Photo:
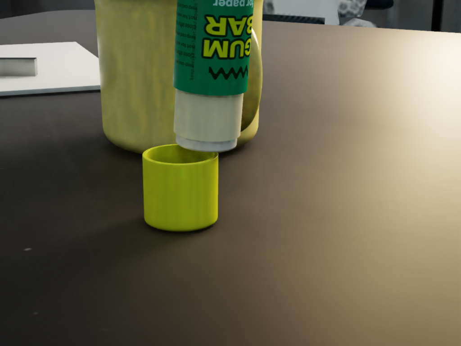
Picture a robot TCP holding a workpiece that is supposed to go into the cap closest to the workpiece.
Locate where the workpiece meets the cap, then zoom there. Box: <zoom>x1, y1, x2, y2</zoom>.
<zoom>60, 0, 310, 250</zoom>
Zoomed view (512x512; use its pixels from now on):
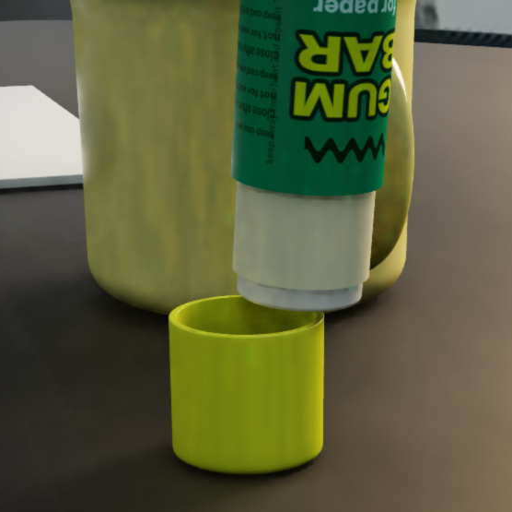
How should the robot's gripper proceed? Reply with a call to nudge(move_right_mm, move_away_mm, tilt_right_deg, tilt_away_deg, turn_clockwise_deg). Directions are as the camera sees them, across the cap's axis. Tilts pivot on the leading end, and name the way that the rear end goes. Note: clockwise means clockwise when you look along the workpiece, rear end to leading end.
nudge(-10.4, -3.1, -4, 1, 0)
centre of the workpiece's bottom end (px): [299, 294]
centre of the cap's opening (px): [246, 315]
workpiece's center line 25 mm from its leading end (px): [307, 171]
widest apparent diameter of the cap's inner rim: 139 px
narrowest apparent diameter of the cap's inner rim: 38 px
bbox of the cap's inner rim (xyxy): [177, 296, 316, 334]
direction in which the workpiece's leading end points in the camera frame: [-0.07, 0.95, 0.31]
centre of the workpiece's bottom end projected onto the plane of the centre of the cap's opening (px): [299, 310]
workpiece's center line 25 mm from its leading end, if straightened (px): [299, 170]
